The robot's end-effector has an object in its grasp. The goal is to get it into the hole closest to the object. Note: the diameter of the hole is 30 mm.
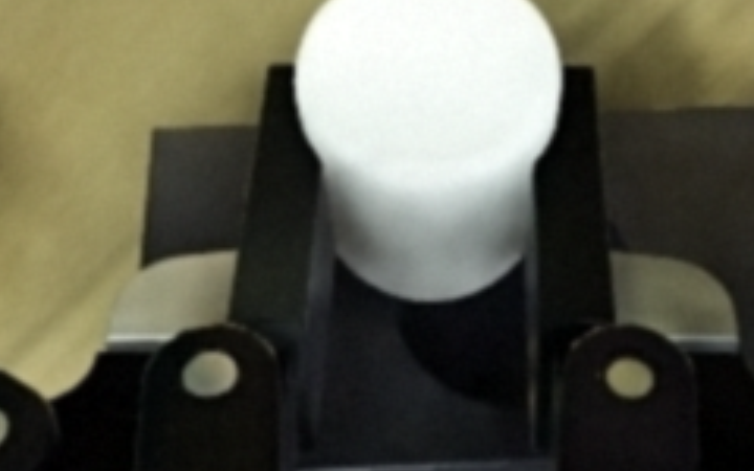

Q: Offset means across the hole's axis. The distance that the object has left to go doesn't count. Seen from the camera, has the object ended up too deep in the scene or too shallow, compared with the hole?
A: Too deep

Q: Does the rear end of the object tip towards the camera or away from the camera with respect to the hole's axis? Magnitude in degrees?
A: 0°

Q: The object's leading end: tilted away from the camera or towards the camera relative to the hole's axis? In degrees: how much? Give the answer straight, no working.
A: 0°

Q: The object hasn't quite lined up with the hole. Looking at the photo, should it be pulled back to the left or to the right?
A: It should be pulled back to the right.

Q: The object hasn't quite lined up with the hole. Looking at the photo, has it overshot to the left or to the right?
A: It has overshot to the left.
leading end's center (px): (431, 204)
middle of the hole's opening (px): (513, 285)
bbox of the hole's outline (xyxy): [388, 175, 637, 406]
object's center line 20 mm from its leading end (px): (429, 121)
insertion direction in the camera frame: [-0.02, 0.57, 0.82]
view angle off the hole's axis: 24°
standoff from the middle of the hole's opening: 4.3 mm
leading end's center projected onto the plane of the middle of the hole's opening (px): (432, 220)
